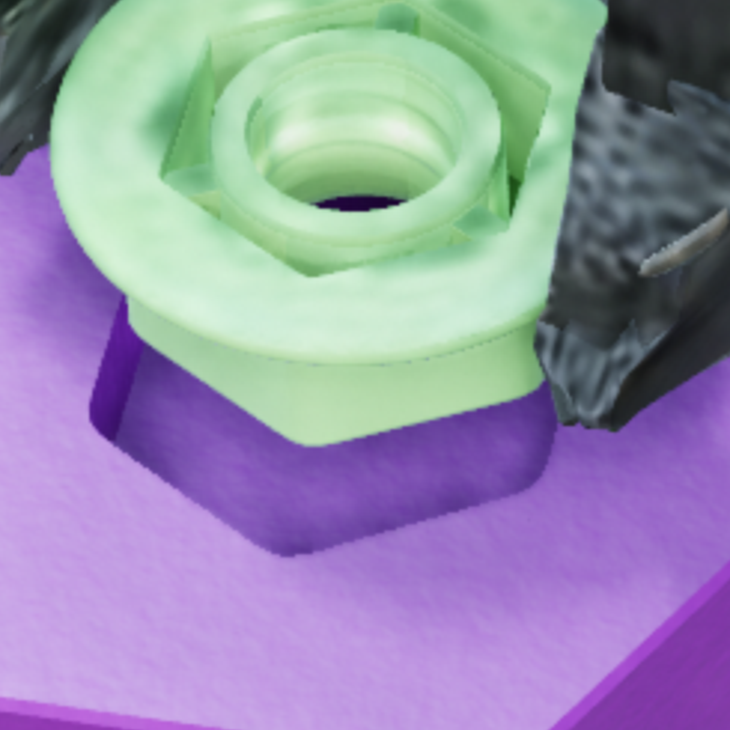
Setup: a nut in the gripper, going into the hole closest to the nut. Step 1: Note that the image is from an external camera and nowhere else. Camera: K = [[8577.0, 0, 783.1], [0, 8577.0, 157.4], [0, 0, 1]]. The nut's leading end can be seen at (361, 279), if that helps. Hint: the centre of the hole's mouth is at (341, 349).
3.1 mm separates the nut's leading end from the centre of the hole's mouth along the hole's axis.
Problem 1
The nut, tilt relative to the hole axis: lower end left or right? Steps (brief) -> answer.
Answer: Lower end at (361, 279)
10 mm back along its center line: (356, 159)
If it were straight, that would be at (348, 169)
The difference has a component of 9.1 px right
At about 17.68 px/mm, that's 9.1 / 17.68 = 0.5 mm
Its tail end leans asin(0.5 / 10) = 3° that way, so its lower end points left
Final answer: left
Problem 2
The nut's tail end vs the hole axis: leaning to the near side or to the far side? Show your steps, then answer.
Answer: Lower end at (361, 279)
10 mm back along its center line: (356, 159)
If it were straight, that would be at (348, 169)
The difference has a component of 10.2 px to the far side
At about 13.65 px/mm, that's 10.2 / 13.65 = 0.7 mm
Its tail end leans asin(0.7 / 10) = 4° that way, so its lower end points to the near side
Final answer: far side
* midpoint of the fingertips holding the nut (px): (296, 291)
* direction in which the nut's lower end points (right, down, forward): [-0.01, 0.69, 0.72]
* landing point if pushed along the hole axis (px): (365, 313)
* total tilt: 5 deg
